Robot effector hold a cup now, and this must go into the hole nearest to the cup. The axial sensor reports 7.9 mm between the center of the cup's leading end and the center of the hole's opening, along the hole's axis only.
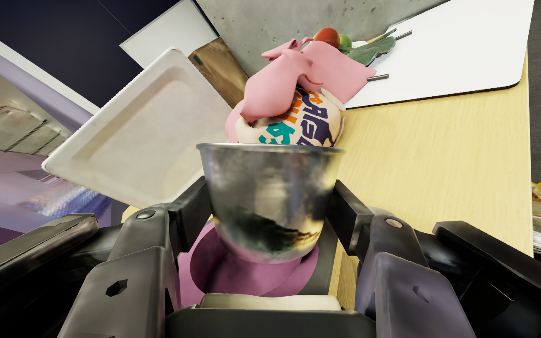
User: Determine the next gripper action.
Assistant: Tilt the cup's rear end 11 deg left and 10 deg closer to the camera, pivoting on its leading end. Move the cup 13 mm left and 7 mm farther from the camera. Then push it straight in.
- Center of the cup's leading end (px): [268, 233]
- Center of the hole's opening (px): [249, 241]
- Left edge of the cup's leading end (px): [220, 236]
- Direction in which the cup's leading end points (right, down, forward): [-0.04, 0.99, 0.09]
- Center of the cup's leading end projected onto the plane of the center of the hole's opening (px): [269, 244]
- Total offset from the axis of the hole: 14 mm
